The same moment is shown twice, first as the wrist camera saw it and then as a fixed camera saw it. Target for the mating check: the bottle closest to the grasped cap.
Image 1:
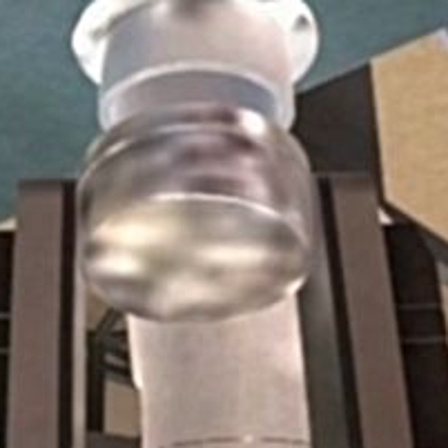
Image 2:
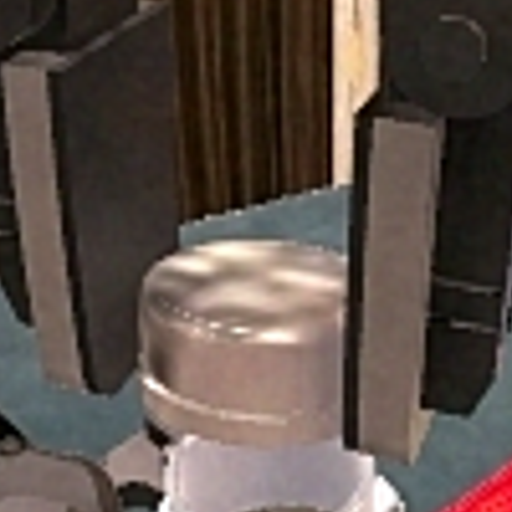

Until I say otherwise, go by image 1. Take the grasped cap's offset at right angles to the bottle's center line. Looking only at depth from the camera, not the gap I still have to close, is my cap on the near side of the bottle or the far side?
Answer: It's on the near side.

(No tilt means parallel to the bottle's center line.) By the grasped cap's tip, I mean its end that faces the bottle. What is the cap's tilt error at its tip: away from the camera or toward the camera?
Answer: The tip is off by 12.3° away from the camera.

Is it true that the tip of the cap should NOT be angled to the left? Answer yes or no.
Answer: yes

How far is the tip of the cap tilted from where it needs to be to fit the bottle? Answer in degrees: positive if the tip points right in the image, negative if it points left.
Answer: -2.0°

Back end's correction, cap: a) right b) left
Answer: b
